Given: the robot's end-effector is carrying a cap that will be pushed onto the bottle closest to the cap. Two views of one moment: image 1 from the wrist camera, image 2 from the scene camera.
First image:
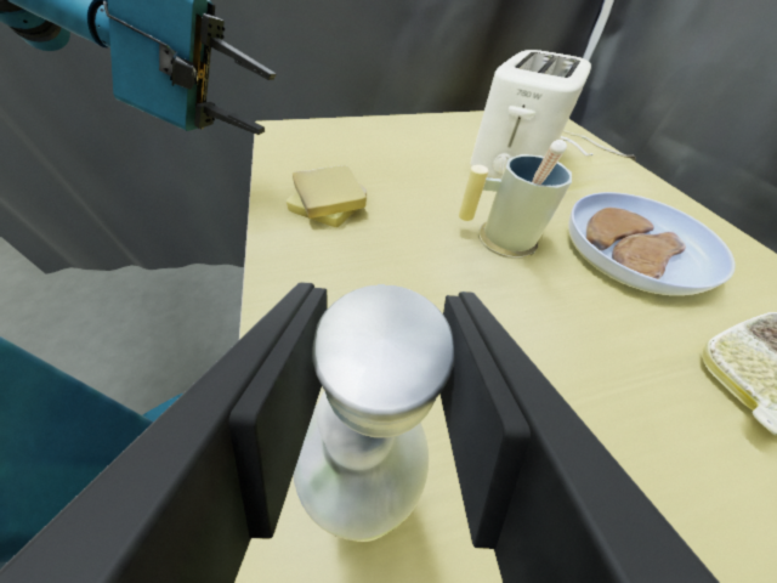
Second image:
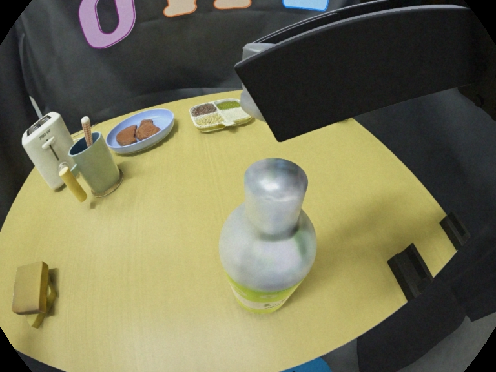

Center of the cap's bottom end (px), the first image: (381, 377)
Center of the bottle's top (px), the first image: (358, 410)
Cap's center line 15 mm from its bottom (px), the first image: (383, 353)
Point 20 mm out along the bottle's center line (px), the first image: (356, 386)
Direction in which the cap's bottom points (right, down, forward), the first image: [-0.04, 0.58, 0.82]
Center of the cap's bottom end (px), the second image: (280, 109)
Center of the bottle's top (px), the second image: (276, 177)
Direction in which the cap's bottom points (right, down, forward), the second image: [-0.06, 0.69, 0.72]
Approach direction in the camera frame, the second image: [0.02, 0.69, 0.72]
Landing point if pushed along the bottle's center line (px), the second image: (275, 166)
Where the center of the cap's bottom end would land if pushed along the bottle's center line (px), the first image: (379, 412)
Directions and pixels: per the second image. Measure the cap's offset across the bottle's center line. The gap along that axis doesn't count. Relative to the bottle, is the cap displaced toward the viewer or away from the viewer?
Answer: Away from the viewer
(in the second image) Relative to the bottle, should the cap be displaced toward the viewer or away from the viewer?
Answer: Toward the viewer
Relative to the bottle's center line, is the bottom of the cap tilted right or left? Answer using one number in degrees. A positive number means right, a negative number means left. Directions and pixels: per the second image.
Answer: -5
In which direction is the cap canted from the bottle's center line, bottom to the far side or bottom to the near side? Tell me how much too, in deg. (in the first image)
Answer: Far side, 5°
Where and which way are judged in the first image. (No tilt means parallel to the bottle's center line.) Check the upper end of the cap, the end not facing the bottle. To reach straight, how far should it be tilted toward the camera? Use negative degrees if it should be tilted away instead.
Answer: -5°
